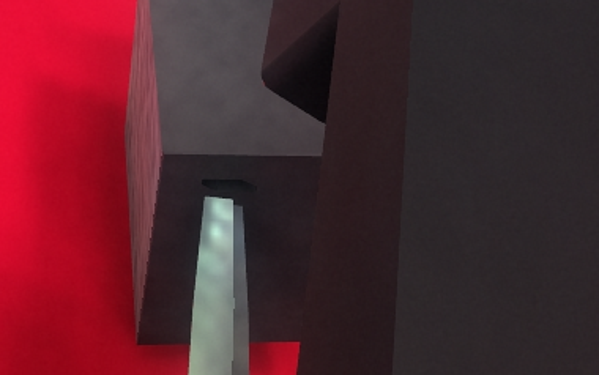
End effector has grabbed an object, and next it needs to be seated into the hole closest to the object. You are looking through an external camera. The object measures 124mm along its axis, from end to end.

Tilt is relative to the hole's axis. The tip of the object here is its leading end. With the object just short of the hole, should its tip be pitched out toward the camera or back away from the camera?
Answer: Out toward the camera

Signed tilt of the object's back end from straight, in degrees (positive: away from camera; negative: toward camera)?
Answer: -7°

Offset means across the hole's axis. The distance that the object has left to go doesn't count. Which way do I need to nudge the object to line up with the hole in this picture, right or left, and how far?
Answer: Right, 1.5 mm

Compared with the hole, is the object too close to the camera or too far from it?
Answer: Too close

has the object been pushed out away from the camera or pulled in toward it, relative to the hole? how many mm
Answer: pulled in toward the camera, 1.7 mm

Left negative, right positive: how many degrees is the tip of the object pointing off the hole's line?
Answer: 6°

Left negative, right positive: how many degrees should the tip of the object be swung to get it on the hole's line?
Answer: -6°
